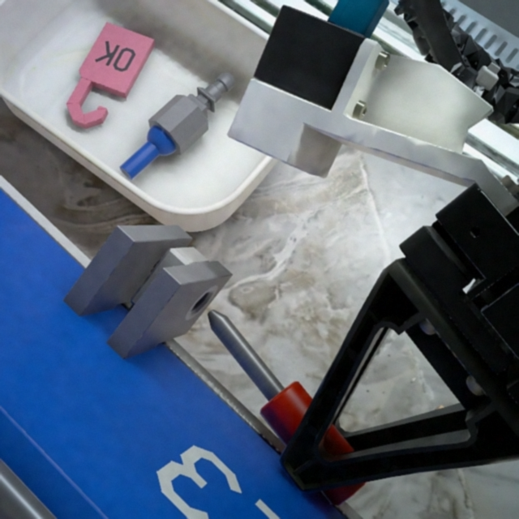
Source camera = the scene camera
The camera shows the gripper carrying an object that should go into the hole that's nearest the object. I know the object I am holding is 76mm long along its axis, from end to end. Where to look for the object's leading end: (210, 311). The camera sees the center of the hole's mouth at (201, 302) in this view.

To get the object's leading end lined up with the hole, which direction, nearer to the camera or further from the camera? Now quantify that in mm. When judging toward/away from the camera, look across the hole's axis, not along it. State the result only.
further, 1 mm
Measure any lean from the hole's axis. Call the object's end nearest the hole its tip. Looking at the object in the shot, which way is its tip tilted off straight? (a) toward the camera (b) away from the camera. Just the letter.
a
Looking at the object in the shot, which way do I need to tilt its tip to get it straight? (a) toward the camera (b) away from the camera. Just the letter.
b
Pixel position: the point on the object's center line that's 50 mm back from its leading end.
(302, 427)
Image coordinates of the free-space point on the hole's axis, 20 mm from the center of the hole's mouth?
(243, 341)
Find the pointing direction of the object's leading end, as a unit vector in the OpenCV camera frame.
[-0.63, -0.76, 0.18]
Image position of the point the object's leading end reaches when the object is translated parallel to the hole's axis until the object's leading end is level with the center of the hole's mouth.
(200, 302)
